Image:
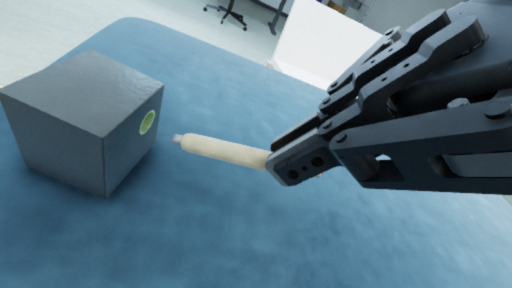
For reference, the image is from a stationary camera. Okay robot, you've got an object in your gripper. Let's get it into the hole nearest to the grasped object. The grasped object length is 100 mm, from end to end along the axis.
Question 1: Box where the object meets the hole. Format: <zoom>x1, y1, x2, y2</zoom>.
<zoom>110, 50, 280, 220</zoom>
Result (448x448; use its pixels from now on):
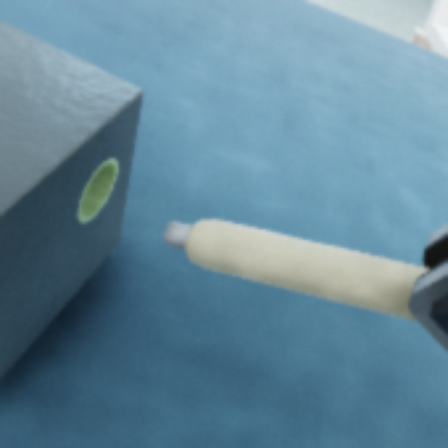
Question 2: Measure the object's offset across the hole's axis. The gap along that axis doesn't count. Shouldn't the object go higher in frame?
Yes
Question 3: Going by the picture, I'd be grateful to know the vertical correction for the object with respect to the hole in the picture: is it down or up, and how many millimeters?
Up, 2 mm
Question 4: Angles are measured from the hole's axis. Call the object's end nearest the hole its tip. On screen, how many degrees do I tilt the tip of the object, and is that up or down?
11°, up
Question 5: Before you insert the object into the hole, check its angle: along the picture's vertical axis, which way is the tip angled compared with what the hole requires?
Down
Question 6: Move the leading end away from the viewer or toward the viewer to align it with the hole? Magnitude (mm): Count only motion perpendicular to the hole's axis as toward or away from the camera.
away, 3 mm
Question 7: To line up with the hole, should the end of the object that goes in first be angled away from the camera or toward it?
toward
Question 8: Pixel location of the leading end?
x=167, y=233
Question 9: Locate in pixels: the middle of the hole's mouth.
x=98, y=190
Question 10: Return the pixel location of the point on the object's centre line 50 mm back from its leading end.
x=359, y=278
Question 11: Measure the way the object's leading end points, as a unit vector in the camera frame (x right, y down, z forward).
[-0.97, -0.22, 0.10]
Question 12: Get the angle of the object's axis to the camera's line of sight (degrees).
66 deg
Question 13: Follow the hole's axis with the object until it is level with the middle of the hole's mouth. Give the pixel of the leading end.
x=90, y=197
